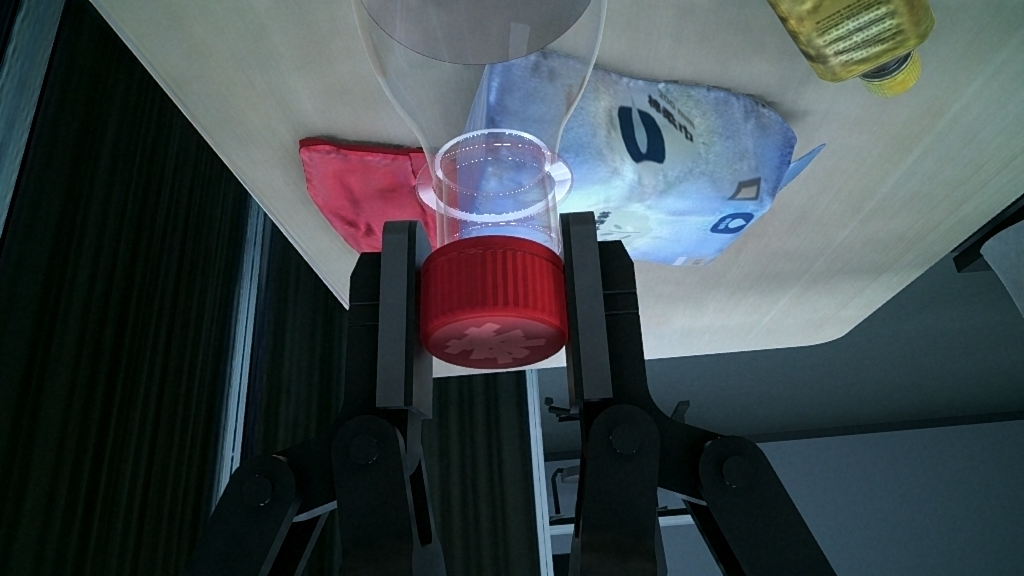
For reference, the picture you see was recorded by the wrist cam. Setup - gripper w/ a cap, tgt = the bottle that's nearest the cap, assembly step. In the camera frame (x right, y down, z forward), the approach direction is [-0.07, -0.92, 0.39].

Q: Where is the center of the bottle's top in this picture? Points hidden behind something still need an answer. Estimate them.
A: (500, 252)
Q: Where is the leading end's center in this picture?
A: (493, 272)
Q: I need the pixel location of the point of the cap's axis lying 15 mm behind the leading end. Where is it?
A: (494, 339)
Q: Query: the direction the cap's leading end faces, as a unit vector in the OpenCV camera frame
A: [-0.03, -0.88, 0.47]
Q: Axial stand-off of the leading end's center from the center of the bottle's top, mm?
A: 2 mm
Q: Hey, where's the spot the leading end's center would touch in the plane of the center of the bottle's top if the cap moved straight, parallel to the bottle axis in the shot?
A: (492, 262)
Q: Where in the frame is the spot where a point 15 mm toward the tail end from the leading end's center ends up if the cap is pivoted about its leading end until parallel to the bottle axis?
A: (497, 342)
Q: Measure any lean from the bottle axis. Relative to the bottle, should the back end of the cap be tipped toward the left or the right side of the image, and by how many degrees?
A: Toward the right side, 2 degrees
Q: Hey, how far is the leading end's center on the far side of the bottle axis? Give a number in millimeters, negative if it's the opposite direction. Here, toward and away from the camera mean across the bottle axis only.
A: 4
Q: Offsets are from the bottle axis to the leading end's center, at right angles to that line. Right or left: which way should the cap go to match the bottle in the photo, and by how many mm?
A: Right, 2 mm
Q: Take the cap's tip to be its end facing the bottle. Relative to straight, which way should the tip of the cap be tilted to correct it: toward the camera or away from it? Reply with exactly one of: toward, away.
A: toward
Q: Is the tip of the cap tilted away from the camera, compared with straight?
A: Yes
